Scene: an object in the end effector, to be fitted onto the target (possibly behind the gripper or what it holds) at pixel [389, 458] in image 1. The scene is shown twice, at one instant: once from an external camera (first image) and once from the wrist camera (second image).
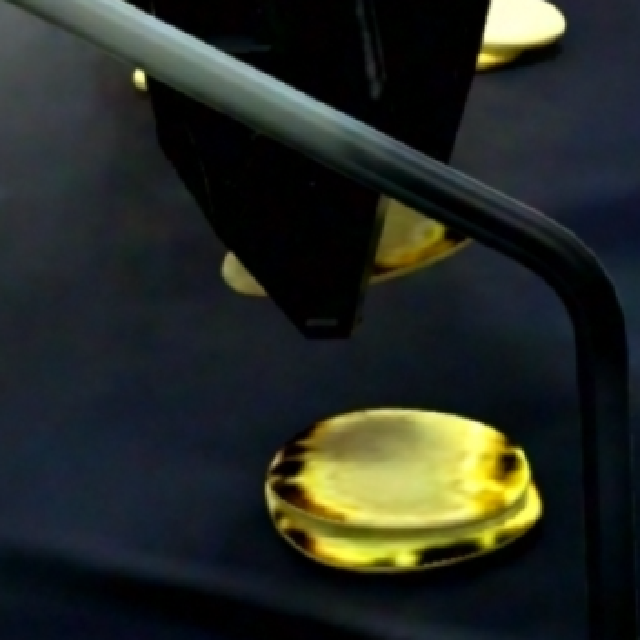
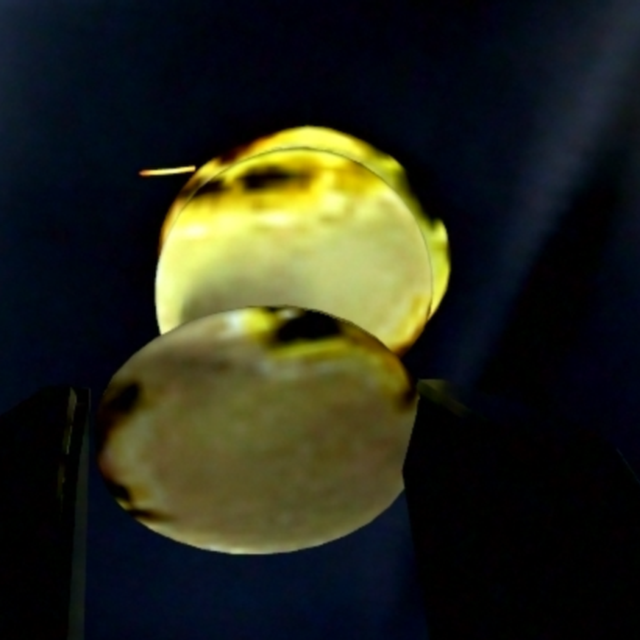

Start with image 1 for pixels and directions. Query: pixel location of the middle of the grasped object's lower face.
(352, 257)
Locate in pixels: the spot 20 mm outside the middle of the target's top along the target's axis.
(387, 309)
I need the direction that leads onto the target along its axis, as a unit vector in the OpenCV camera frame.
[0.03, 0.91, 0.41]
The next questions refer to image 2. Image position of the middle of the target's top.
(291, 298)
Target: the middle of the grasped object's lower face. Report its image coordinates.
(259, 431)
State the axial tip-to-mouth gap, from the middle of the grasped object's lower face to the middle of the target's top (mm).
25.0
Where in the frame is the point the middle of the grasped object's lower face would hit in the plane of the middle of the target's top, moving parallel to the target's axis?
(256, 338)
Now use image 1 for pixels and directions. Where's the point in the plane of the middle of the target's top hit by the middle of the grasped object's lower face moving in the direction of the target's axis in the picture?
(356, 441)
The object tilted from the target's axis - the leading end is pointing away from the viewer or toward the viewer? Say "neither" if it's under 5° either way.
neither
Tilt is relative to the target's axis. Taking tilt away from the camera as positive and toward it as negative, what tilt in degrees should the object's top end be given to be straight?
-3°
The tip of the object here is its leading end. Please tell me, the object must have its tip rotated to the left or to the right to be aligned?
To the left.
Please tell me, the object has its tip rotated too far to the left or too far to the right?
Too far to the right.
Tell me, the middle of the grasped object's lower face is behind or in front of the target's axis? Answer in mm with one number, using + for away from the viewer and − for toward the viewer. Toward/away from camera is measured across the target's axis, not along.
5.5
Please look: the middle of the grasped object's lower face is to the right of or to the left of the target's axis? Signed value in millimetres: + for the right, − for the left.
-4.1
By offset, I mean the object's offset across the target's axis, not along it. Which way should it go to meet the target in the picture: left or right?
Right
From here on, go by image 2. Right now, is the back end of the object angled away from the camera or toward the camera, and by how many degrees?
Away from the camera, 12 degrees
